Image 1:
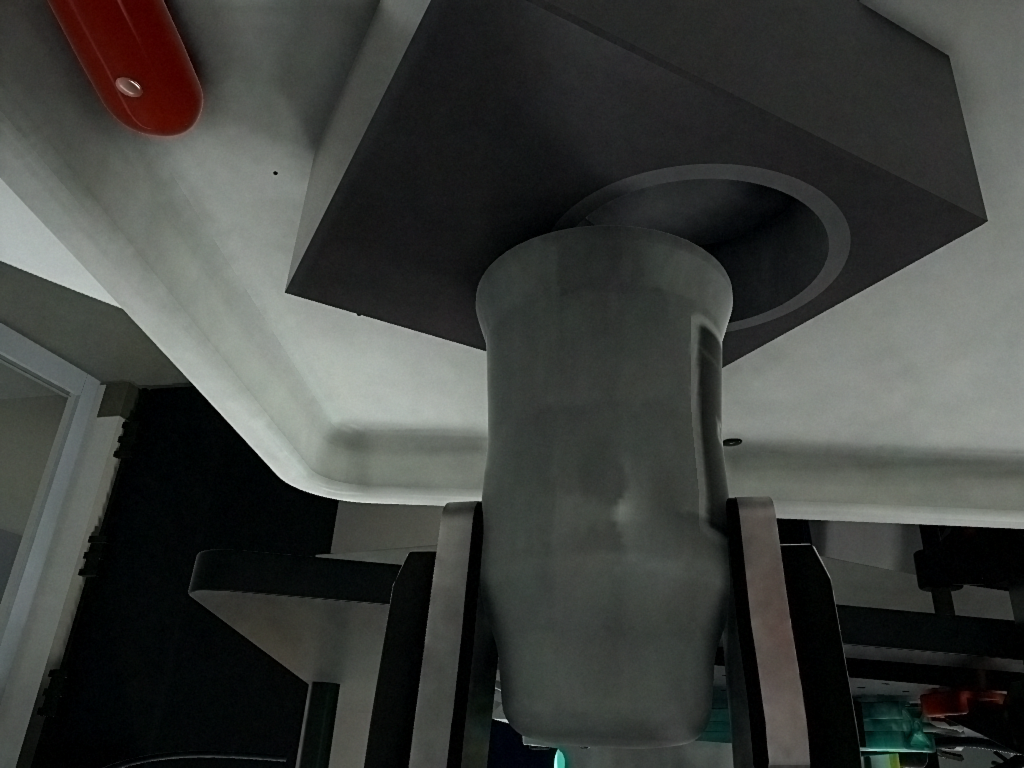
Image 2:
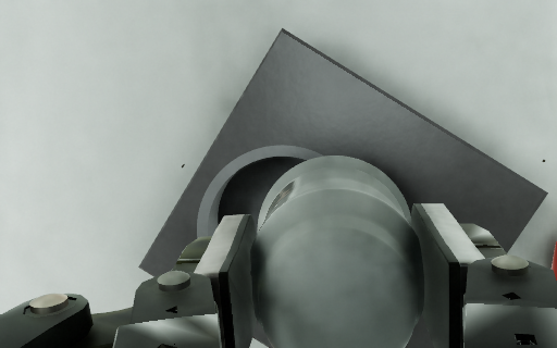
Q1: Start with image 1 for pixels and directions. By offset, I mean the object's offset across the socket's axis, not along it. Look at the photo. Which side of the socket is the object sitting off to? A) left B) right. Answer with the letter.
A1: A

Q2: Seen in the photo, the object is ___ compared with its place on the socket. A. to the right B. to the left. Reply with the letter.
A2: B

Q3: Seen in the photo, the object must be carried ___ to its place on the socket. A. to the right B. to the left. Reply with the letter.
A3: A
